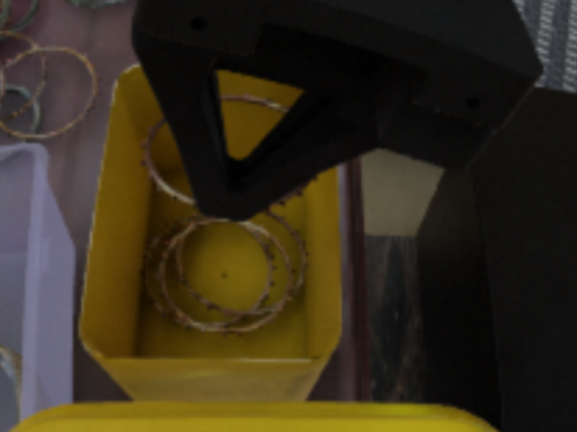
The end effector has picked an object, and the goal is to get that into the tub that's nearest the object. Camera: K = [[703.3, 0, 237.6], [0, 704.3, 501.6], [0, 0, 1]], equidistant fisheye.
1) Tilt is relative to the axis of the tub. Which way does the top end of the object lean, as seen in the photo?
Right
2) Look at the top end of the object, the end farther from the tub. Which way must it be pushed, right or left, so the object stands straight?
Left
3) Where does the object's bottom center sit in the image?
(232, 151)
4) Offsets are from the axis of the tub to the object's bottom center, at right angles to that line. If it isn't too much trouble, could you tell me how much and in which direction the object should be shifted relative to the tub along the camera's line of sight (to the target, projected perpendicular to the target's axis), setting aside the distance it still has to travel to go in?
1.8 mm toward the camera
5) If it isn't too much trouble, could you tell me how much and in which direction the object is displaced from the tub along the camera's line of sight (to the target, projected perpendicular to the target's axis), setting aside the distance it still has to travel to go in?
1.8 mm away from the camera
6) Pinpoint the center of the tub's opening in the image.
(216, 191)
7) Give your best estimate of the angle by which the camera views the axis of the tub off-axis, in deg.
33.7
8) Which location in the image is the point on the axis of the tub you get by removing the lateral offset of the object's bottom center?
(213, 156)
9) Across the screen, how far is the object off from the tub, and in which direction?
5.8 mm to the right
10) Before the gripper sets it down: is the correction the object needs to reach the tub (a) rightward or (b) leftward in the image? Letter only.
b
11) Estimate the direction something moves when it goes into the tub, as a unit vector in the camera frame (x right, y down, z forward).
[0.01, 0.14, 0.99]
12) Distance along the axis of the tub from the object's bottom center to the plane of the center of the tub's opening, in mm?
20.6 mm
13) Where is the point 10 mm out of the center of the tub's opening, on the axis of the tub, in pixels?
(215, 175)
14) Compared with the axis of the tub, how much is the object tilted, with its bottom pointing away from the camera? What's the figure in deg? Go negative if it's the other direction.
-10.3
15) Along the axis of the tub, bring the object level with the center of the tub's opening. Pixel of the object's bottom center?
(233, 186)
